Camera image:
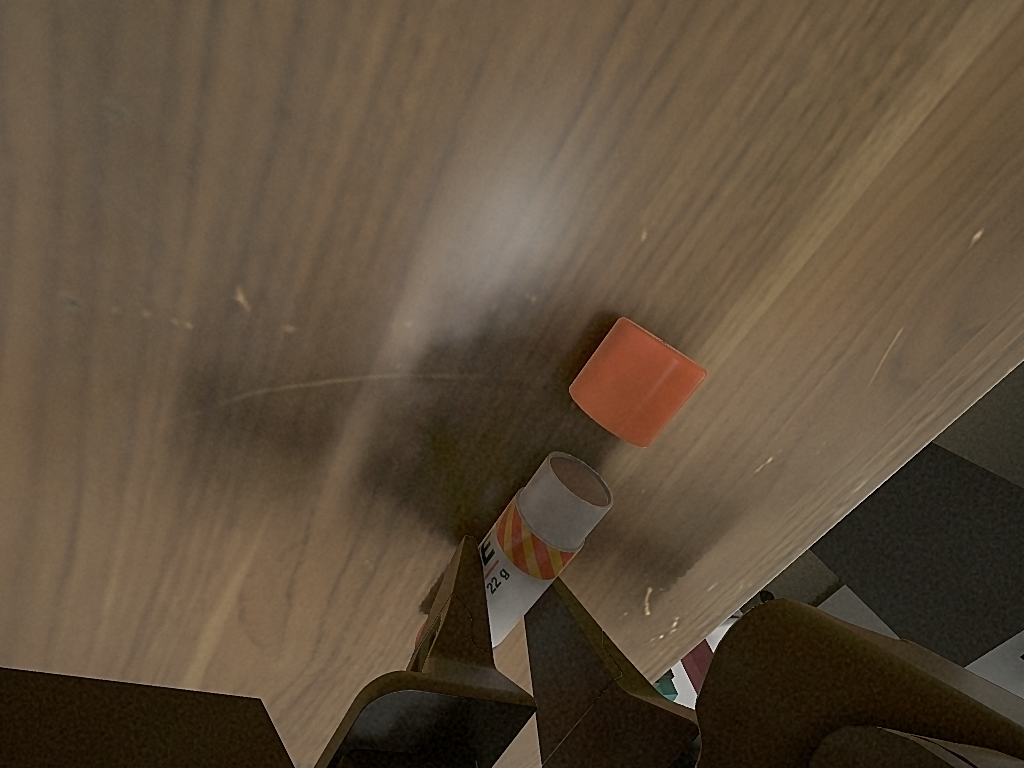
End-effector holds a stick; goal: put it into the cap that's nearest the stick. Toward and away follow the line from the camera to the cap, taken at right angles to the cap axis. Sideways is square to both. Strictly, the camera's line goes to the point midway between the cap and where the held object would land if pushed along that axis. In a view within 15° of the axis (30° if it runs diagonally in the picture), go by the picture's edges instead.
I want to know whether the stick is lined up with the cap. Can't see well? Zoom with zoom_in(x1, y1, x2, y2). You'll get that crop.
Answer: zoom_in(450, 340, 740, 630)
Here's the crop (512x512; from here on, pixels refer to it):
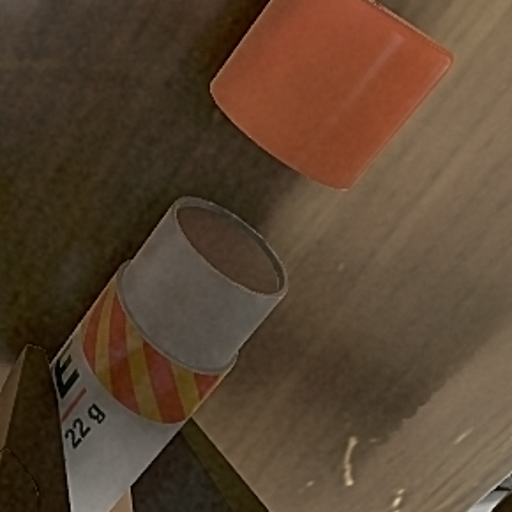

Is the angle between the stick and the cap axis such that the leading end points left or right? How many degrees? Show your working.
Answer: Leading end at (230,243)
50 mm back along its center line: (92,420)
If it were straight, that would be at (90,419)
The difference has a component of 2.3 px right
At about 5.16 px/mm, that's 2.3 / 5.16 = 0.4 mm
Its rear end leans asin(0.4 / 50) = 0° that way
So: 0°

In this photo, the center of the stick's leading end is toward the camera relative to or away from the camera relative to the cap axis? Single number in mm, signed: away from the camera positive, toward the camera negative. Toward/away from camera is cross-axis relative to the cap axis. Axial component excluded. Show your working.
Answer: Leading end at (230,243), cap at (280,132)
Gap along the axis ≈ 23.1 mm
Pushed straight in, it lands at (309,144)
Its miss has a component of 7.3 px away from the camera
Scale that way ≈ 1.46 px/mm
Offset = 7.3 / 1.46 = 5.0 mm
So: 5.0

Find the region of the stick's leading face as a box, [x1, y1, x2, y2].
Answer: [172, 196, 289, 297]

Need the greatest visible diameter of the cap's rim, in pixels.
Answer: 162

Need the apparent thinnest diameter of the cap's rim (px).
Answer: 39

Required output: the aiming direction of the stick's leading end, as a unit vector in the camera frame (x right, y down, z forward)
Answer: [0.50, -0.80, -0.32]

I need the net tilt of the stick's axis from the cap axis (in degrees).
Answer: 1
